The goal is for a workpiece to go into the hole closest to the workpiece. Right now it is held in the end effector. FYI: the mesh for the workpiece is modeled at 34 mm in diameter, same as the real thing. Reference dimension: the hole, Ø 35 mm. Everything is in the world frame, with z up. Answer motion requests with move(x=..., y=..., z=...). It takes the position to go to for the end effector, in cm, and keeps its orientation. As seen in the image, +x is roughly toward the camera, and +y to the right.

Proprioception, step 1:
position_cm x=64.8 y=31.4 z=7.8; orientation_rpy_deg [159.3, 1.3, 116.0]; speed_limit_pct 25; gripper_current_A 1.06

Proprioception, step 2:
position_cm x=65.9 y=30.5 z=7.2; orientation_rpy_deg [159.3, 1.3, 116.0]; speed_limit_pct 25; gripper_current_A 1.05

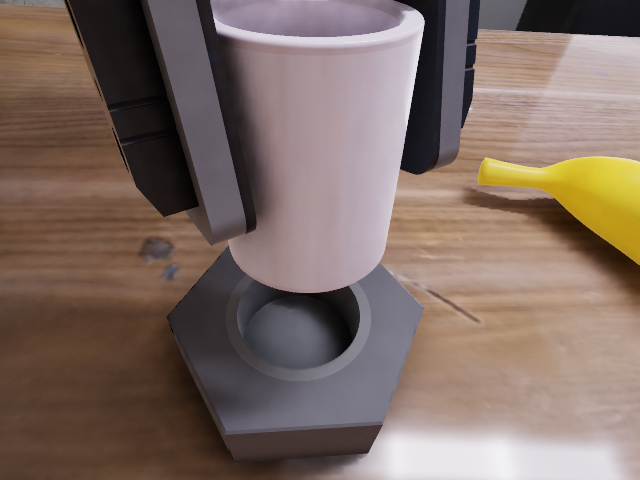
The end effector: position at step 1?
x=64.8 y=31.4 z=7.8
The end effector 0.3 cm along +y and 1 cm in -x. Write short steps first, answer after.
Now at x=65.9 y=30.5 z=7.2
Move by x=-1.0 y=0.3 z=0.0
x: 65.9 - 1.0 = 64.9
y: 30.5 + 0.3 = 30.8
z: 7.2 + 0.0 = 7.2
=> move(x=64.9, y=30.8, z=7.2)
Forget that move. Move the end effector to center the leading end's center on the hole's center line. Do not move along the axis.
move(x=65.6, y=30.4, z=7.2)
